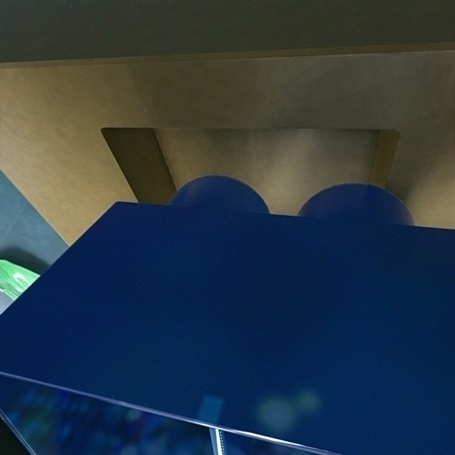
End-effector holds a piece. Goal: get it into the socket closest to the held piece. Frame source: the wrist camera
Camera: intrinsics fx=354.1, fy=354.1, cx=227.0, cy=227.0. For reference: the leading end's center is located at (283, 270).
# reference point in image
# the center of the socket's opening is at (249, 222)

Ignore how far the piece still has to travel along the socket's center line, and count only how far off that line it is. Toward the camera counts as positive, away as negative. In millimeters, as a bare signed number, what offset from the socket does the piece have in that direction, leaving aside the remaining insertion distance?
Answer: -3.5
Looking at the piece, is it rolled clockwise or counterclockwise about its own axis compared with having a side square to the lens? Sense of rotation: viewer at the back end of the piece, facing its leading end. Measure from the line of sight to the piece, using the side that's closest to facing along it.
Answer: Counterclockwise
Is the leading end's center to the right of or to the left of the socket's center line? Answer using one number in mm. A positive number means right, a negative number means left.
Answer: 11.5
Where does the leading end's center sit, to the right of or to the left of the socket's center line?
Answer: Right
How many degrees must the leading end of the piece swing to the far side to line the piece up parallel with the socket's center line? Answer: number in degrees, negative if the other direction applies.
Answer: -19
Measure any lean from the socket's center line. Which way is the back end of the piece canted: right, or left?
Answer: It's canted left.
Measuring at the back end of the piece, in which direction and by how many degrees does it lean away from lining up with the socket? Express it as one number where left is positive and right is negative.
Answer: +4°
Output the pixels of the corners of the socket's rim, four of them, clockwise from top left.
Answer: (98, 127), (402, 129), (355, 289), (174, 269)
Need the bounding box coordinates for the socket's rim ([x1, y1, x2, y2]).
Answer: [98, 127, 402, 289]
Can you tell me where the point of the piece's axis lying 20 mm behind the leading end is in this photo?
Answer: (271, 326)
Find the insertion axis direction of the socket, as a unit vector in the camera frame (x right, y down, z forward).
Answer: [0.20, -0.80, 0.57]
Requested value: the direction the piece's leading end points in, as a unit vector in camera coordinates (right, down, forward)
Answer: [0.26, -0.56, 0.79]
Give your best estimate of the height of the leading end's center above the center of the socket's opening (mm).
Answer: 11.6 mm
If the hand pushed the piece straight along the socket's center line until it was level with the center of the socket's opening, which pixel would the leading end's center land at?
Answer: (287, 236)
